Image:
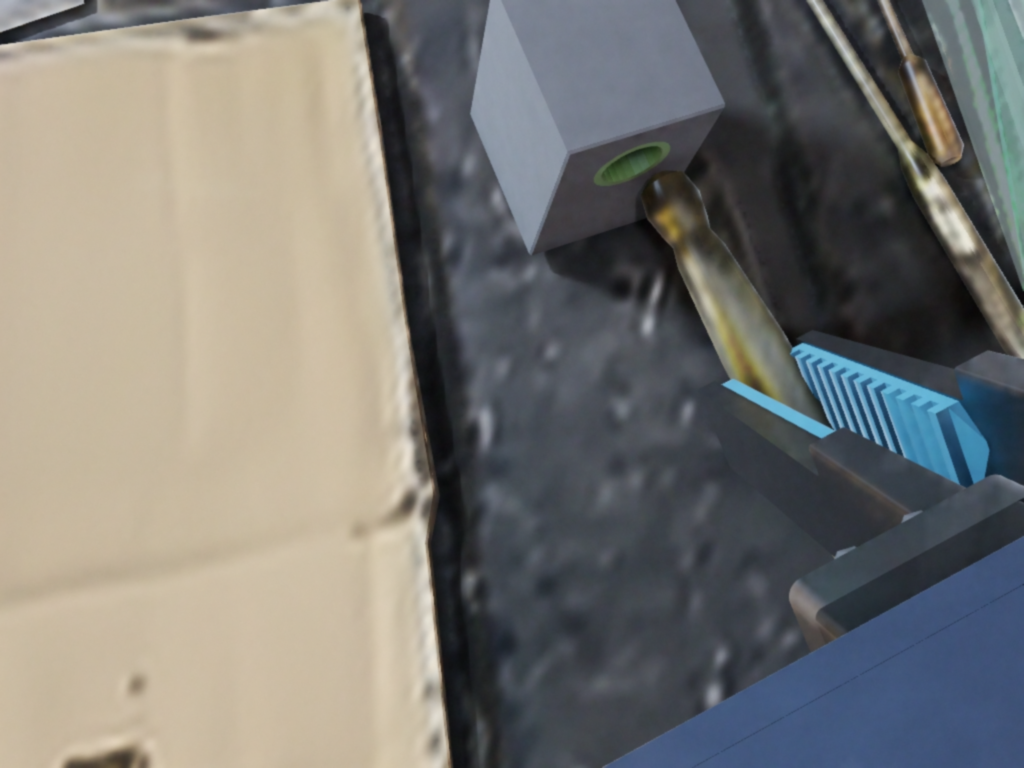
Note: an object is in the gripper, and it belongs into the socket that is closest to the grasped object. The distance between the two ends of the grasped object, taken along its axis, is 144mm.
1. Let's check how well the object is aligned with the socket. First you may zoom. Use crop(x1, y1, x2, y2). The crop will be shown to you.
crop(520, 110, 760, 350)
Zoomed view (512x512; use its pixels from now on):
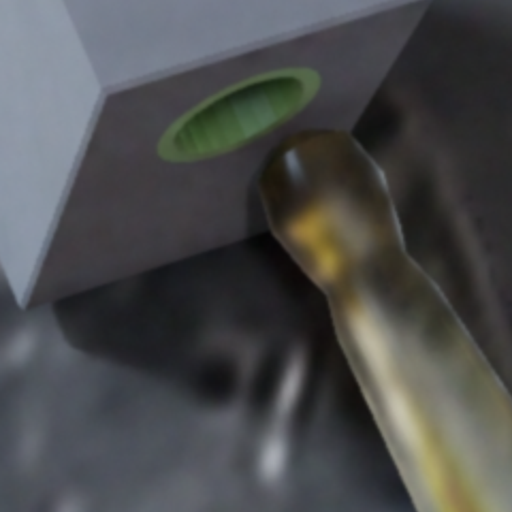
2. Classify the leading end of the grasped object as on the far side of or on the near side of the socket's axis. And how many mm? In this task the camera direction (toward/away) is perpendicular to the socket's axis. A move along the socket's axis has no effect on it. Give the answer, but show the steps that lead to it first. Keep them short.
Leading end at (295, 142), socket at (238, 116)
Gap along the axis ≈ 1.2 mm
Pushed straight in, it lands at (290, 131)
Its miss has a component of 35.8 px to the far side
Scale that way ≈ 3.82 px/mm
Offset = 35.8 / 3.82 = 9.4 mm
Answer: far side, 9.4 mm
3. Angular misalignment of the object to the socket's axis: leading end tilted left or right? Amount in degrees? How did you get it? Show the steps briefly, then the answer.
Leading end at (295, 142)
30 mm back along its center line: (450, 430)
If it were straight, that would be at (431, 439)
The difference has a component of 21.1 px right
At about 11.68 px/mm, that's 21.1 / 11.68 = 1.8 mm
Its rear end leans asin(1.8 / 30) = 3° that way, so its leading end points left
Answer: left, 3 deg
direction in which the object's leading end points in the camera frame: [-0.42, -0.88, 0.21]
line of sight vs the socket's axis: 70 deg
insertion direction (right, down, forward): [-0.37, -0.91, 0.20]
